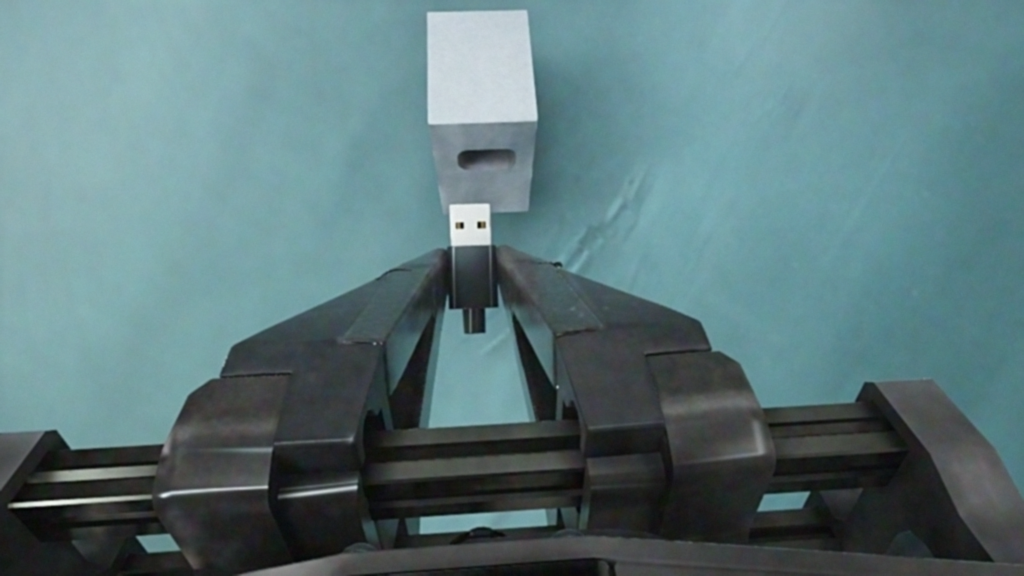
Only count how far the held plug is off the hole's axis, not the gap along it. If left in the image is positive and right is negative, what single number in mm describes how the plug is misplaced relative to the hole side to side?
+5.6 mm

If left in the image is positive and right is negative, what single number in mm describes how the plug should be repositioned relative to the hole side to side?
-5.6 mm

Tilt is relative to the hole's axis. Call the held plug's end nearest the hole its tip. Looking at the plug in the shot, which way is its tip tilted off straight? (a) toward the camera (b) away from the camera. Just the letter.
a

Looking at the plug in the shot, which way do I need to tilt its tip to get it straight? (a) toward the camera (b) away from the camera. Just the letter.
b

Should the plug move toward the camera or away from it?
toward

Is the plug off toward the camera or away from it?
away
